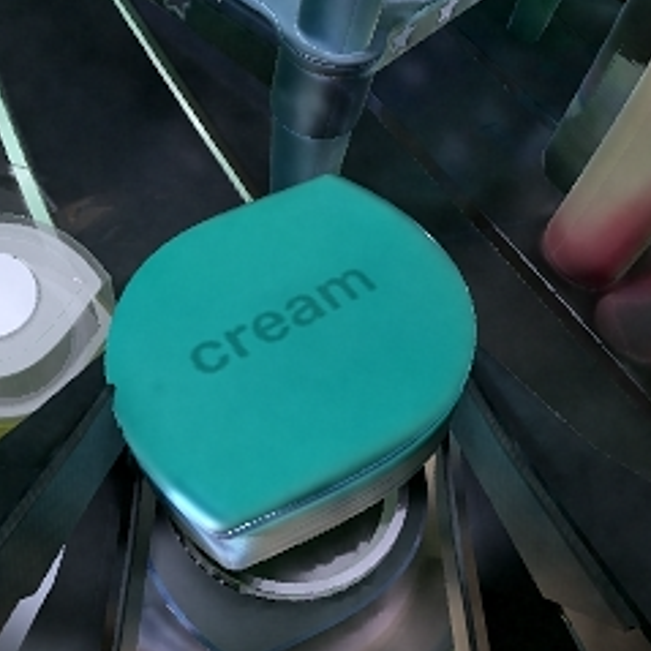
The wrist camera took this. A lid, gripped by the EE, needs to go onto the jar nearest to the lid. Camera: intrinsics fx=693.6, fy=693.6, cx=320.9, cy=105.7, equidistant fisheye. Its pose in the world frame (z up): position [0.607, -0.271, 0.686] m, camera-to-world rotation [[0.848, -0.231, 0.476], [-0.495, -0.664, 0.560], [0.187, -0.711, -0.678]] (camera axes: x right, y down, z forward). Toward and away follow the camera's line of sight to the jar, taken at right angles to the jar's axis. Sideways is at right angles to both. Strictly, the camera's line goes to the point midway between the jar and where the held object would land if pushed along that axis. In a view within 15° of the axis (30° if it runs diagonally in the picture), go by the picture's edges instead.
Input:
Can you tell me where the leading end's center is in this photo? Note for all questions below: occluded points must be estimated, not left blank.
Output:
[292, 378]
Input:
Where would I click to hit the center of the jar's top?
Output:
[291, 477]
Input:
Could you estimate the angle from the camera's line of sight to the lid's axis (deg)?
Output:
32
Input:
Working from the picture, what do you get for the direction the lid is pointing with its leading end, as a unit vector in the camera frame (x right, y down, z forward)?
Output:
[0.00, 0.81, 0.59]
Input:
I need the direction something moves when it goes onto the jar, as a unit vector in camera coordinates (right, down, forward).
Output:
[-0.19, 0.71, 0.68]
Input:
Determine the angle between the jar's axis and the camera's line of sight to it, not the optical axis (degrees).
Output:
18
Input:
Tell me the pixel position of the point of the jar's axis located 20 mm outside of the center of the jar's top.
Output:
[316, 435]
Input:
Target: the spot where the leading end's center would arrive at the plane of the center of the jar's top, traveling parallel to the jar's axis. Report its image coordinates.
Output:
[285, 394]
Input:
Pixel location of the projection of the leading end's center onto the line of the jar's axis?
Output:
[298, 465]
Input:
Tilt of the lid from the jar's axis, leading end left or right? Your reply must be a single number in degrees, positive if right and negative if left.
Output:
13
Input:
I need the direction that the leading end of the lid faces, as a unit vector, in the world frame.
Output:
[0.09, -0.21, -0.97]
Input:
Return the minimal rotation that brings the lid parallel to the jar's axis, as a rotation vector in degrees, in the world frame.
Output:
[12, 5, 0]
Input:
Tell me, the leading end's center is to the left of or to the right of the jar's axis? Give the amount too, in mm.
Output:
6.1 mm left
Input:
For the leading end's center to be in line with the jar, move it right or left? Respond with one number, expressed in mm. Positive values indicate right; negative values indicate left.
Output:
6.1
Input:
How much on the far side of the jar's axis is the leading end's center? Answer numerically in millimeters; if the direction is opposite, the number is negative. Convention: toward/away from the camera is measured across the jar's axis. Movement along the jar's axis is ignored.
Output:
12.1
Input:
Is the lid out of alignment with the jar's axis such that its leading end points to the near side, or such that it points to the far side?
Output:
near side
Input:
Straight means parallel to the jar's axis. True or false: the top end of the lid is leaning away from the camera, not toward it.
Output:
True
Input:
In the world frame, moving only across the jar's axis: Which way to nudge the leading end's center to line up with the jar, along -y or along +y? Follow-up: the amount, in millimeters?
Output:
12.3 mm -y
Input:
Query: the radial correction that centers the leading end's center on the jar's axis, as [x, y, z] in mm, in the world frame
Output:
[-5.8, -12.3, 0.0]
